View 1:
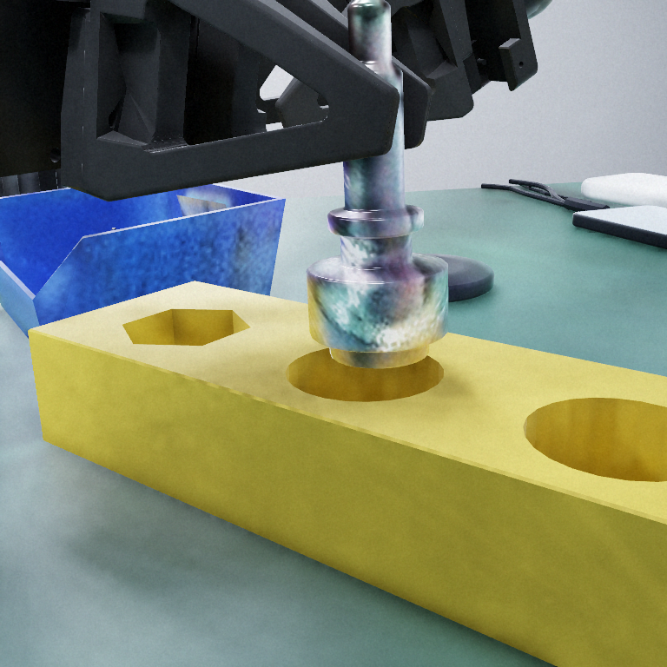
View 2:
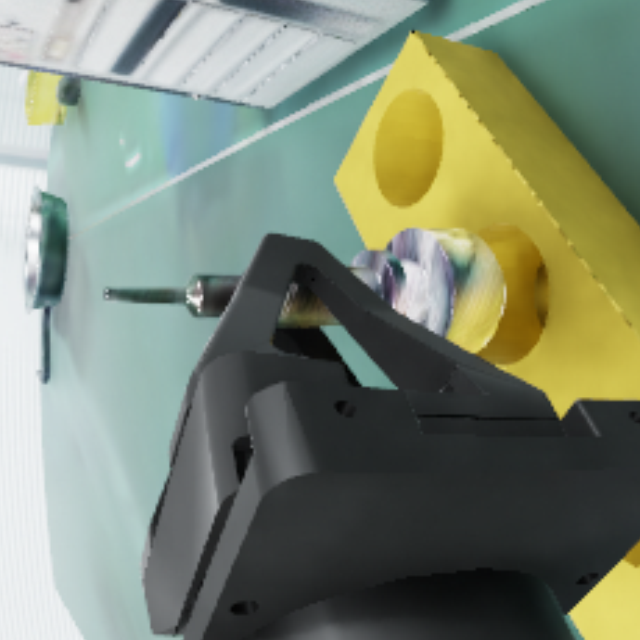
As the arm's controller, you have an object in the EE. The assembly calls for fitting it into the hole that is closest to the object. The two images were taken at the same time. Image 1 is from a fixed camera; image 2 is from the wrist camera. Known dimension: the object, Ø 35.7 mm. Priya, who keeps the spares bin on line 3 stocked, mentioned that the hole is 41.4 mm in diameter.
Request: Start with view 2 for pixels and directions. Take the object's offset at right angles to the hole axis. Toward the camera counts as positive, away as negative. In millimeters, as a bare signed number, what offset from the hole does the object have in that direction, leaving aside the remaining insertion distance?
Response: -3.9
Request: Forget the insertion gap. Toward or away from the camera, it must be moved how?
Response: Toward the camera
